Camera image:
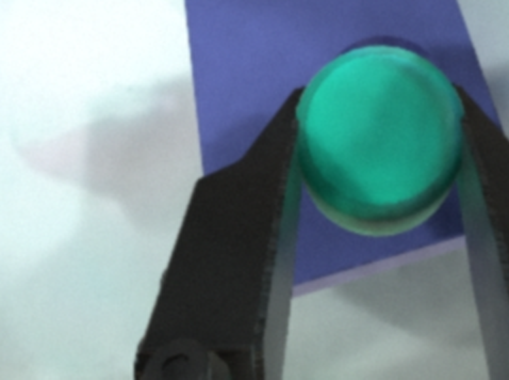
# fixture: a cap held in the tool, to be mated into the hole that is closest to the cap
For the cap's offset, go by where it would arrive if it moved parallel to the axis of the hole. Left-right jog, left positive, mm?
-1.4 mm

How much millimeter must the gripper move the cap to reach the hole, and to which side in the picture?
1.4 mm to the right

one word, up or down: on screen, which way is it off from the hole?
down

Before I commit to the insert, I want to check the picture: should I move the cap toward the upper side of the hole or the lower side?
Move it toward the upper side in the picture.
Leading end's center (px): (378, 149)
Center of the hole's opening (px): (384, 97)
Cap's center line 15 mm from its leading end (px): (380, 128)
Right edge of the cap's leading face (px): (457, 150)
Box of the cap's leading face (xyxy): [299, 74, 457, 235]
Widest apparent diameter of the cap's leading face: 163 px
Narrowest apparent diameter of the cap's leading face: 157 px
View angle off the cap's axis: 14 deg
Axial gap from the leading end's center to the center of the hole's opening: 23.0 mm
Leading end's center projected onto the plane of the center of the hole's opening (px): (377, 174)
